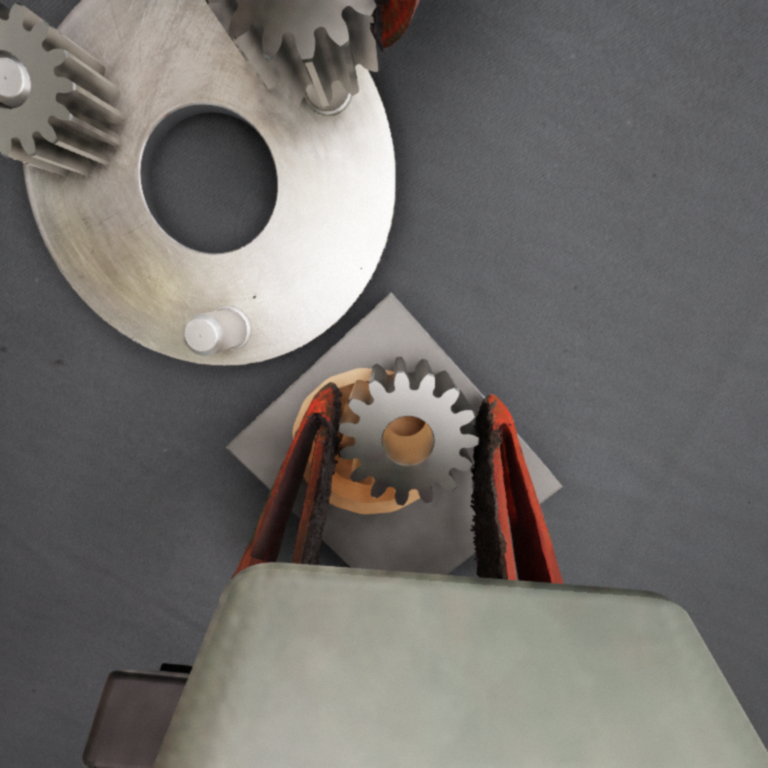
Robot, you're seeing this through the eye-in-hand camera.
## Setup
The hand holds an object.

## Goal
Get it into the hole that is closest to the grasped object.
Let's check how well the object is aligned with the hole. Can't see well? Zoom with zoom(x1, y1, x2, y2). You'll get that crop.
zoom(210, 210, 600, 600)
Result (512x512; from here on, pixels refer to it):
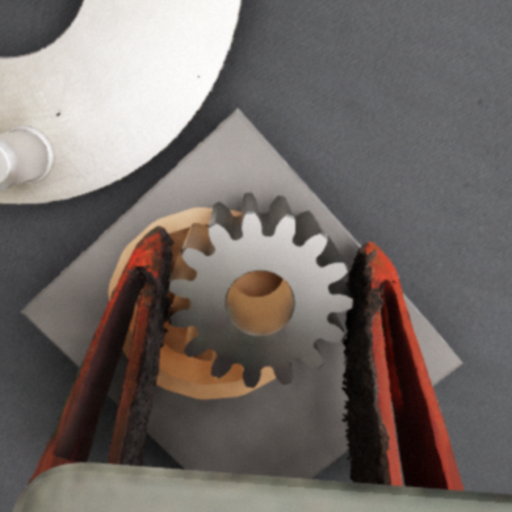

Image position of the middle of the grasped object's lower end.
(256, 269)

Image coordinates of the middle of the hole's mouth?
(209, 307)

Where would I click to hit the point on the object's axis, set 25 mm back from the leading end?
(259, 303)

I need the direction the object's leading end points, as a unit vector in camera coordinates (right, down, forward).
[0.02, -0.23, 0.97]

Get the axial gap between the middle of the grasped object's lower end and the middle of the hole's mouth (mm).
2.4 mm

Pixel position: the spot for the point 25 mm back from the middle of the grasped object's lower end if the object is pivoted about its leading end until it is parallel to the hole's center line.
(258, 302)

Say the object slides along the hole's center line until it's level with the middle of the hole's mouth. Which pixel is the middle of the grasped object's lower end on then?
(256, 267)

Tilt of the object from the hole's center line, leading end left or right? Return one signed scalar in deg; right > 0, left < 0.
-1

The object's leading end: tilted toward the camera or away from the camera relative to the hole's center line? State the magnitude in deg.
0°

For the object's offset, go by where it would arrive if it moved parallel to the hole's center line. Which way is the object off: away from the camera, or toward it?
toward

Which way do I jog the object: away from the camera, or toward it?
away
